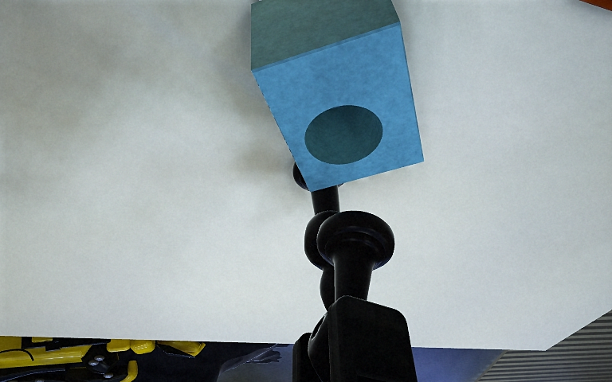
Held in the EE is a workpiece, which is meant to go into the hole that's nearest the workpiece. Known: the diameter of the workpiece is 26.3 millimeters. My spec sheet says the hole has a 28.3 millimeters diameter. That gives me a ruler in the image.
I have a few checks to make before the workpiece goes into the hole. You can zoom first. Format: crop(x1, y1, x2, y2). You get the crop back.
crop(210, 40, 500, 330)
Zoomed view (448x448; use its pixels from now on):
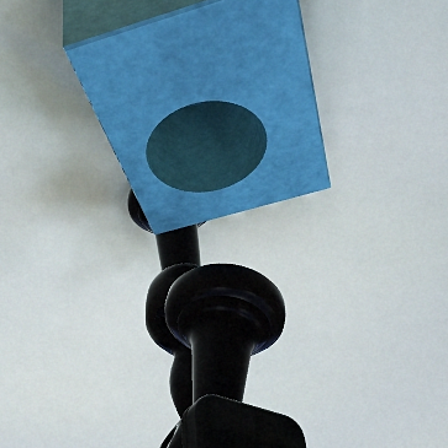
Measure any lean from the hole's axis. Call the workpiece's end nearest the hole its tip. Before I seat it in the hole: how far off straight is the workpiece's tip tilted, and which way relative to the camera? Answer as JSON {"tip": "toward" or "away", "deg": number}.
{"tip": "away", "deg": 9}
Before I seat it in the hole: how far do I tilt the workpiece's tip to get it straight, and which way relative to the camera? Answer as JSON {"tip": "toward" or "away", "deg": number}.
{"tip": "toward", "deg": 9}
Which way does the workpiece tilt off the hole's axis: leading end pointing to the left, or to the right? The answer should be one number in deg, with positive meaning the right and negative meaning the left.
11
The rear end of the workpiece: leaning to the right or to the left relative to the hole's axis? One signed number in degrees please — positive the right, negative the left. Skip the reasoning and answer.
-11
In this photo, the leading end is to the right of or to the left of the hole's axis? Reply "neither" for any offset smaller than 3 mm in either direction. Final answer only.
neither
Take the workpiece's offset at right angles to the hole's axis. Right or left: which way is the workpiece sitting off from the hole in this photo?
left
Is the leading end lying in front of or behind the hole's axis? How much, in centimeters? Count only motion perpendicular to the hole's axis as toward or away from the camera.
behind, 1.7 cm
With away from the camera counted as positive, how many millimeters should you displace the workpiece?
-17 mm
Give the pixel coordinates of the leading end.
(225, 302)
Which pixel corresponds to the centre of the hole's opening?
(206, 149)
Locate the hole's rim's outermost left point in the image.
(147, 161)
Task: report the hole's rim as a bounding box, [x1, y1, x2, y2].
[146, 101, 266, 192]
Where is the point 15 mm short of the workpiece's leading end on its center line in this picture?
(220, 356)
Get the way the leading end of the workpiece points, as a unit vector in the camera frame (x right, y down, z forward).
[0.14, -0.67, 0.73]
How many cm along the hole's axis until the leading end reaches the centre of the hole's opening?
3.2 cm
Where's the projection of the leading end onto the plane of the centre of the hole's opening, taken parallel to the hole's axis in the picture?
(206, 201)
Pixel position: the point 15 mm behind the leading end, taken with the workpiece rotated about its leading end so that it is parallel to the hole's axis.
(236, 361)
